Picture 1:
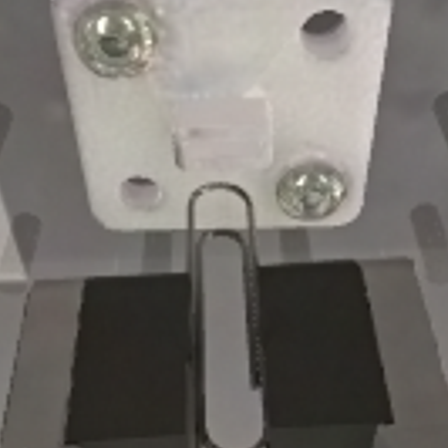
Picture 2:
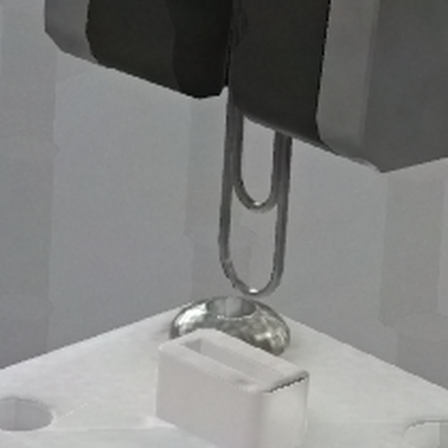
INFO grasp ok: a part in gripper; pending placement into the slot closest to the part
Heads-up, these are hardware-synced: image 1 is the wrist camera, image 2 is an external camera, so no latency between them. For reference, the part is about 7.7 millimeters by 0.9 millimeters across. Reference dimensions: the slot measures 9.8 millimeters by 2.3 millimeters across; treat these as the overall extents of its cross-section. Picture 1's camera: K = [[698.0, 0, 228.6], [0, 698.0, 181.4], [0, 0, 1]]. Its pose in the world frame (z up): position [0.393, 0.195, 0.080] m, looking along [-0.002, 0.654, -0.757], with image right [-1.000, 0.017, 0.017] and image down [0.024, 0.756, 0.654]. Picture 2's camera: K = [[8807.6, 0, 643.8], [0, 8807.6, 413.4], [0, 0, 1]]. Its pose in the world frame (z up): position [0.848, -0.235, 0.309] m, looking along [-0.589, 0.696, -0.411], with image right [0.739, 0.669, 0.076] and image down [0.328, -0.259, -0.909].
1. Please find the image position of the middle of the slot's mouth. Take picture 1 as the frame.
[223, 149]
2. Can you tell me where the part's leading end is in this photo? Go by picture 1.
[219, 183]
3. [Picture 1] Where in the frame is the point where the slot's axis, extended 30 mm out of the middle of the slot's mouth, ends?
[227, 349]
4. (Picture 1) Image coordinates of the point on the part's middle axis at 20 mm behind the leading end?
[225, 319]
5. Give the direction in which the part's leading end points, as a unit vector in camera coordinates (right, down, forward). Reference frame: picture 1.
[-0.04, -0.67, 0.74]
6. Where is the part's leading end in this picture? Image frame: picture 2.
[248, 298]
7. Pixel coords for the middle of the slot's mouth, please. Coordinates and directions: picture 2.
[233, 359]
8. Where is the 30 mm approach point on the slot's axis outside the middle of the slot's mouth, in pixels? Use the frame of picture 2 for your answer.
[254, 22]
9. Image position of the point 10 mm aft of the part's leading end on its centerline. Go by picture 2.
[255, 185]
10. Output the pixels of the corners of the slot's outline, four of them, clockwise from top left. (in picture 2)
[181, 344], [201, 337], [285, 375], [265, 382]
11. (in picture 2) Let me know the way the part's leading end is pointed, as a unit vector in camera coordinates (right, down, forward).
[-0.08, 0.92, 0.38]
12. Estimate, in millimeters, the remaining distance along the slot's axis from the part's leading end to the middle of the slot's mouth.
5.6 mm
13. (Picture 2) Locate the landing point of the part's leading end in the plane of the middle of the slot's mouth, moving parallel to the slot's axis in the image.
[244, 359]
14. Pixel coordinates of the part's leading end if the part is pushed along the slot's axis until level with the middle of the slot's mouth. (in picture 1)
[219, 154]
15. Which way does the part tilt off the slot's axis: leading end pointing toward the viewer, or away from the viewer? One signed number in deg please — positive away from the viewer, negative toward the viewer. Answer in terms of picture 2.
-2
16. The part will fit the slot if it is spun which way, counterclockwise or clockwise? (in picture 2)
counterclockwise
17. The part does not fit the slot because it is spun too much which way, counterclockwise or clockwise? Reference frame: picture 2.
clockwise
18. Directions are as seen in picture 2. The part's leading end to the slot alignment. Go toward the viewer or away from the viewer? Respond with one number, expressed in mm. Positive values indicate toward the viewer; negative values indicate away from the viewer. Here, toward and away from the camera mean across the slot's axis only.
0.2
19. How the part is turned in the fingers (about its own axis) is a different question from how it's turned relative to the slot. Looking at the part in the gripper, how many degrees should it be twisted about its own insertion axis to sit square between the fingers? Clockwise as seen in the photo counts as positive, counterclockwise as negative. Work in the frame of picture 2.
-6°
